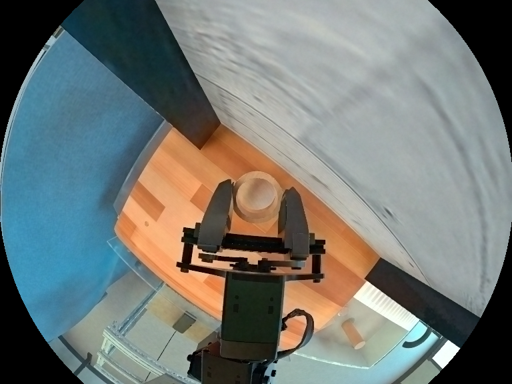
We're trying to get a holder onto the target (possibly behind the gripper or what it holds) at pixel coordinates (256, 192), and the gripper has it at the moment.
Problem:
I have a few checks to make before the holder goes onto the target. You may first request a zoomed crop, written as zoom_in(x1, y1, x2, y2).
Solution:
zoom_in(220, 150, 320, 250)
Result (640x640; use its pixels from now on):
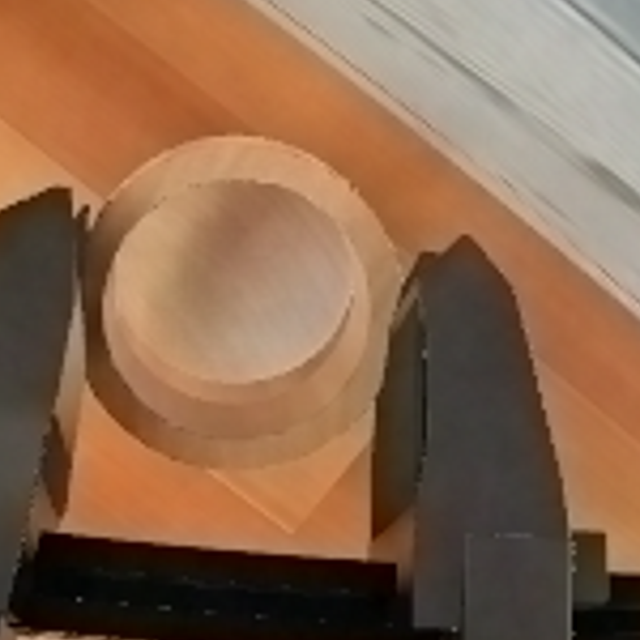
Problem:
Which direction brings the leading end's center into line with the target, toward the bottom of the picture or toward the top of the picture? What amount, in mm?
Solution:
1 mm up
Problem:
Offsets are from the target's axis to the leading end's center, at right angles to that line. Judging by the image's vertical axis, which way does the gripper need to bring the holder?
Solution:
Up
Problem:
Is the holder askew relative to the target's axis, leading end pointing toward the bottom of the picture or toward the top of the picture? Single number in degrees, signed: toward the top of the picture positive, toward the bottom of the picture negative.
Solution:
+8
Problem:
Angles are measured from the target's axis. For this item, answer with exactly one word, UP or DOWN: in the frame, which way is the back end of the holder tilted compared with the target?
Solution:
DOWN
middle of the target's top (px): (232, 269)
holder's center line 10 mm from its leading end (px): (235, 303)
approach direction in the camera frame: [-0.01, -0.04, 1.00]
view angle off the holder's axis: 11°
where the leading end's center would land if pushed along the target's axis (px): (232, 278)
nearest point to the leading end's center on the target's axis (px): (234, 278)
